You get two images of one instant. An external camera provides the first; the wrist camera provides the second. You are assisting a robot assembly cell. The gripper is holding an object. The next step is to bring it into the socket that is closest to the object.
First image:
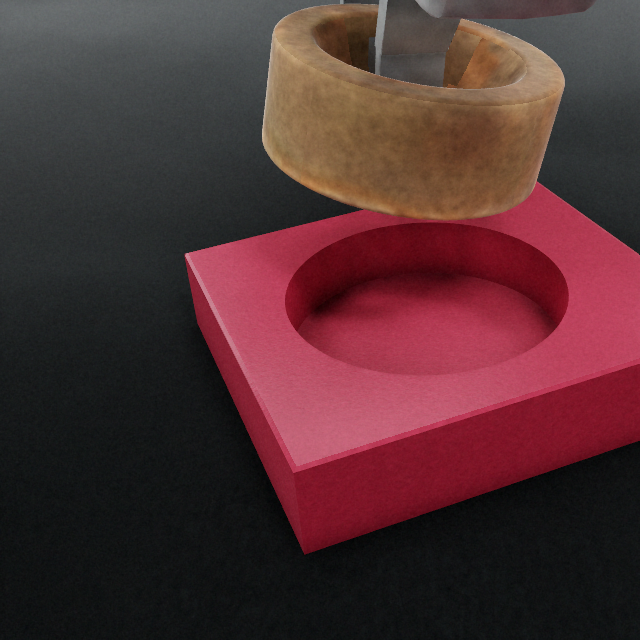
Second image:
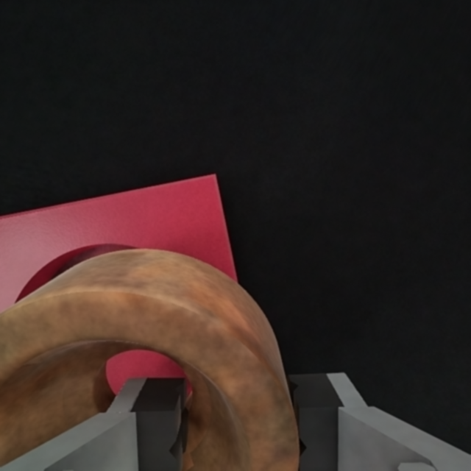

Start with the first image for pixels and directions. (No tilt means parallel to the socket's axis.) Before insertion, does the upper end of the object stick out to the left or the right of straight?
right
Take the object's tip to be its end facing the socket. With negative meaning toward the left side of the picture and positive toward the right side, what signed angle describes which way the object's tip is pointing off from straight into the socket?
-12°
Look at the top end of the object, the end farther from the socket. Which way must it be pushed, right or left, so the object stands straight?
Left
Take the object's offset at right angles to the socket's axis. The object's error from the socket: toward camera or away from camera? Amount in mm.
Away from camera, 22.3 mm.
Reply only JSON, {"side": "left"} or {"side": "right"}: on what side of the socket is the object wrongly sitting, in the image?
{"side": "left"}
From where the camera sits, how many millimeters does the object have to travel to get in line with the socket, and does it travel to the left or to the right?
6.2 mm, to the right
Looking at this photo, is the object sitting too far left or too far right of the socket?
It's sitting too far left.
